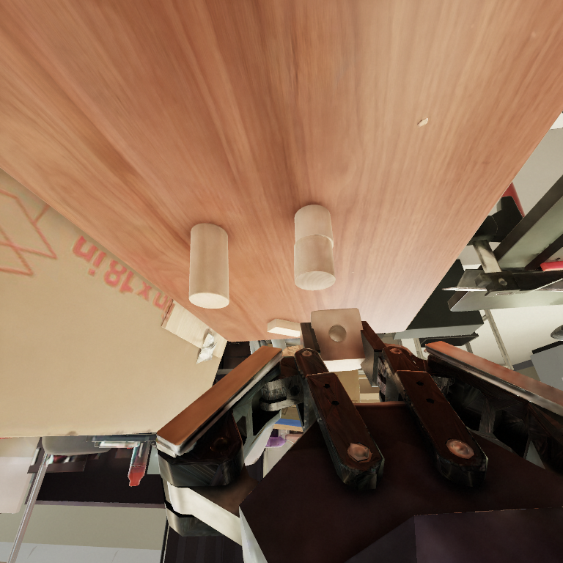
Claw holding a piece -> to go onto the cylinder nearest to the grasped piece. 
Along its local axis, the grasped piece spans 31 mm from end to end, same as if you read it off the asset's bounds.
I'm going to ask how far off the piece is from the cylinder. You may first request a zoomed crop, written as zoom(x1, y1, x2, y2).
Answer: zoom(250, 250, 400, 400)
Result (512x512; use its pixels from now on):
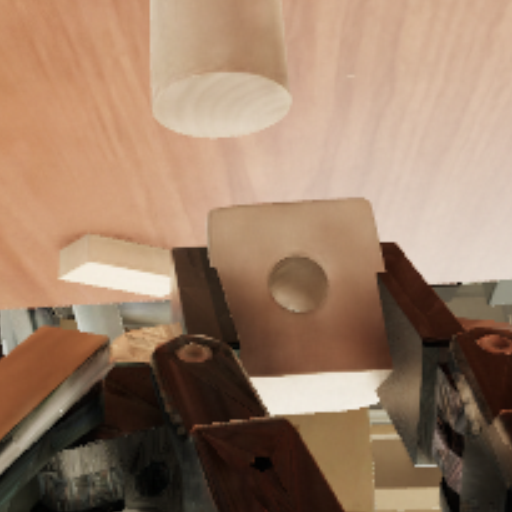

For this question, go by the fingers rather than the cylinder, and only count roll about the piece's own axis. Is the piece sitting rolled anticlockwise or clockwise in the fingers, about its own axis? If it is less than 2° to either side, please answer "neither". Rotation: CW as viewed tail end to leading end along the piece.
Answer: Anticlockwise

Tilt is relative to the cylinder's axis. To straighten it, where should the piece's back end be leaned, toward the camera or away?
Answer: It should be leaned away from the camera.

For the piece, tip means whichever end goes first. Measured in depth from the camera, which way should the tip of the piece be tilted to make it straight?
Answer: Toward the camera

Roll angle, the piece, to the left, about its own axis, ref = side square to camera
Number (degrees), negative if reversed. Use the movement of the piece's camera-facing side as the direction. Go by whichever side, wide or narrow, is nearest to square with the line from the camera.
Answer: -6

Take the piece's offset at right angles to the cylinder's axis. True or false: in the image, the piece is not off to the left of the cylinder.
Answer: True

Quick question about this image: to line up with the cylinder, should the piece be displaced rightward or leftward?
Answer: It should be displaced leftward.
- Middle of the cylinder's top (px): (221, 107)
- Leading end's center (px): (283, 232)
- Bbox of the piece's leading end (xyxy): [204, 195, 371, 263]
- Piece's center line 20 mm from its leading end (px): (296, 336)
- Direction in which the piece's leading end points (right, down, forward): [-0.02, -0.86, 0.51]
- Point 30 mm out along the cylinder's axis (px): (231, 246)
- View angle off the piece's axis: 68°
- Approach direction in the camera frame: [-0.01, -0.88, 0.47]
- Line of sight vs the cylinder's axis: 62°

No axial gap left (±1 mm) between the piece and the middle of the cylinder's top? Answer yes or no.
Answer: No
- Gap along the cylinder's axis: 0.0281 m
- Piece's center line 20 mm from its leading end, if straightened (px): (294, 337)
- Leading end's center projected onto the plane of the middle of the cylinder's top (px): (269, 101)
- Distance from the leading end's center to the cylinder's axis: 0.0099 m
